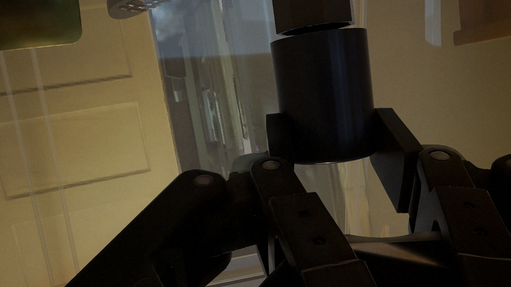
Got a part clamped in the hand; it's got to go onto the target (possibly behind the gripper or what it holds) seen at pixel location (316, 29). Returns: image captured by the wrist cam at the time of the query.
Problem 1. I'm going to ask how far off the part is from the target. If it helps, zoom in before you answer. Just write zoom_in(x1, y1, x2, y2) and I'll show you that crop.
zoom_in(190, 0, 430, 240)
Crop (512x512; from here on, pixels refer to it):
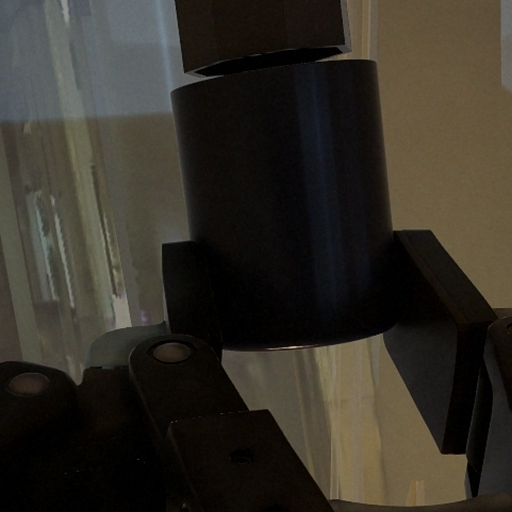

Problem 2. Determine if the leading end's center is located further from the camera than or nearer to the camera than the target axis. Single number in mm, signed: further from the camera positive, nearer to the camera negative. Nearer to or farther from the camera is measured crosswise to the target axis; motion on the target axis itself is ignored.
-2.0

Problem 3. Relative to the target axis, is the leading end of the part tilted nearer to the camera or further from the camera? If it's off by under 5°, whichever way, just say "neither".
neither

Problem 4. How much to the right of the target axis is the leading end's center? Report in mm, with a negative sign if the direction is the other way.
0.2
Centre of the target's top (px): [268, 62]
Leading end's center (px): [271, 78]
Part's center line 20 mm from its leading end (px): [285, 196]
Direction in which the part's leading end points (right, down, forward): [-0.13, -0.99, -0.11]
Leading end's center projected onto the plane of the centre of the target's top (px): [269, 61]
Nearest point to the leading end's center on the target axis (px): [270, 79]
